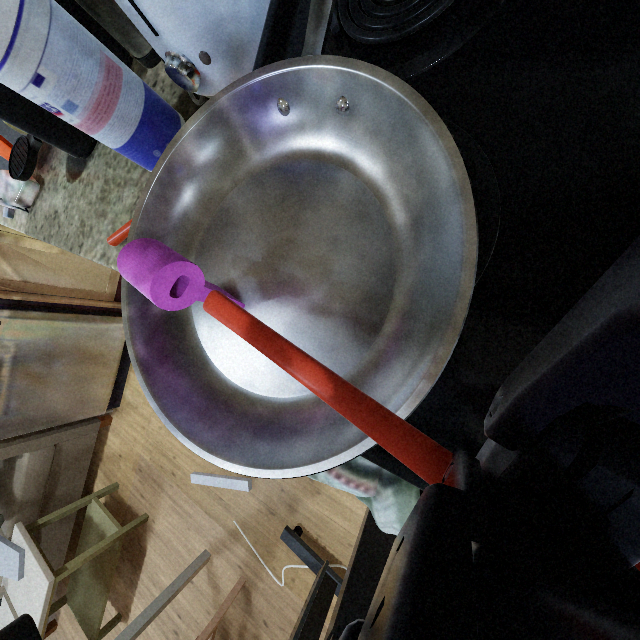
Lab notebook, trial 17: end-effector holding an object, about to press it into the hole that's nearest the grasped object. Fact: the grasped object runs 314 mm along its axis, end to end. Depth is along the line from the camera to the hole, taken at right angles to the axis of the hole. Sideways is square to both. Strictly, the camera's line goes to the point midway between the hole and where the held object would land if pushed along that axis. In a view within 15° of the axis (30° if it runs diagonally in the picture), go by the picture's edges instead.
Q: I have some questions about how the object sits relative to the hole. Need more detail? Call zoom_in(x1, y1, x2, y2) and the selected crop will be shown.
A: zoom_in(120, 220, 270, 370)
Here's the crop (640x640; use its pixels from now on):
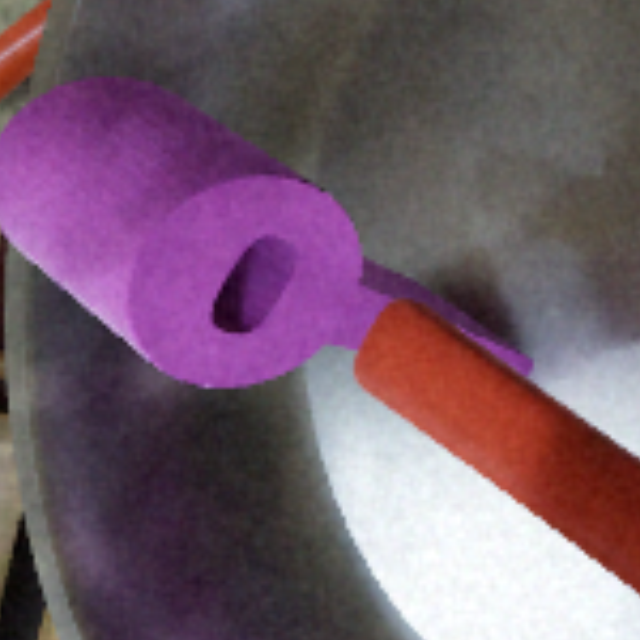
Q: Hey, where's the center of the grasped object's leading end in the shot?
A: x=378, y=335
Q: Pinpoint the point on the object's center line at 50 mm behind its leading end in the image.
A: x=557, y=464
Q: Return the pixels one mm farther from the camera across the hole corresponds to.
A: 5.3
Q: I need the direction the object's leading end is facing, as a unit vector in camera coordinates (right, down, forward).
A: [-0.75, -0.41, 0.52]
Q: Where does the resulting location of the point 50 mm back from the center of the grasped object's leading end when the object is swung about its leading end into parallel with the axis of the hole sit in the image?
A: x=588, y=486
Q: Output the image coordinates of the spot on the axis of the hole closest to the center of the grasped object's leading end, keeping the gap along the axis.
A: x=331, y=342
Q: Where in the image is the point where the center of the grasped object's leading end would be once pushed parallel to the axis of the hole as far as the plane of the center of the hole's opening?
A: x=303, y=280
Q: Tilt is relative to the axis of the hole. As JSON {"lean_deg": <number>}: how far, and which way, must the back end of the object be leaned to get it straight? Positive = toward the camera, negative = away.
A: {"lean_deg": -10}
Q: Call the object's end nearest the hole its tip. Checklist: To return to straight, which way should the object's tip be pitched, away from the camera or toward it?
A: The tip should be pitched 10° toward the camera.
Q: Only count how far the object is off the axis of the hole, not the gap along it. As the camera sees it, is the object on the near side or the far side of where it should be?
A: the far side
